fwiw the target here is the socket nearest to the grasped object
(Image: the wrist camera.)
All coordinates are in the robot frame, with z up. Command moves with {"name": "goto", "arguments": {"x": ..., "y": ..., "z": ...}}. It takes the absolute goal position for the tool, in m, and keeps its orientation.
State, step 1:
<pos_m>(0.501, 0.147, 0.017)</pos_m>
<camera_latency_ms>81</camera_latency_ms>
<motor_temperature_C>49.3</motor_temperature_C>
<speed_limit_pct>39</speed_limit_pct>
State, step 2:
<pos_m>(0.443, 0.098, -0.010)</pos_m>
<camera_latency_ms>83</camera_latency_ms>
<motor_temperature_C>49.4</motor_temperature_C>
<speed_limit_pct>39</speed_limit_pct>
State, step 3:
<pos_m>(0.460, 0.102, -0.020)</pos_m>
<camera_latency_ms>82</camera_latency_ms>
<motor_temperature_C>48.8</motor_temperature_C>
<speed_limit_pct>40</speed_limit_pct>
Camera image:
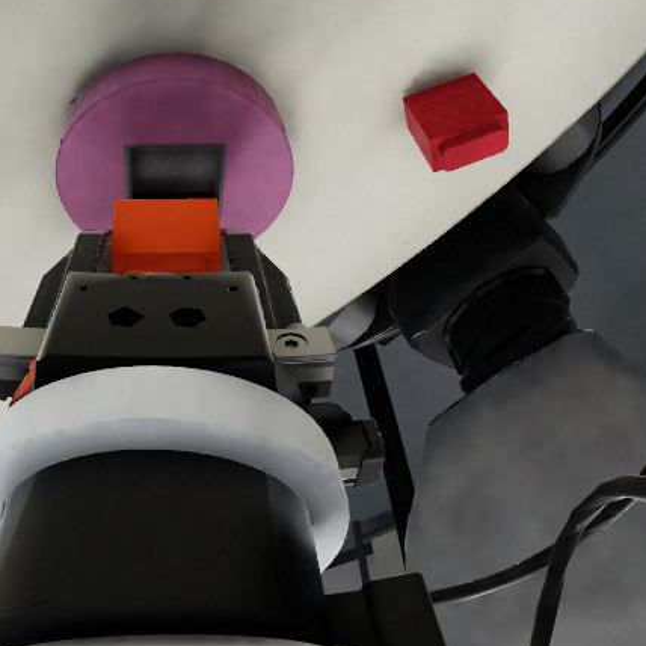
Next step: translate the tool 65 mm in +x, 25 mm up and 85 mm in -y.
{"name": "goto", "arguments": {"x": 0.525, "y": 0.017, "z": 0.005}}
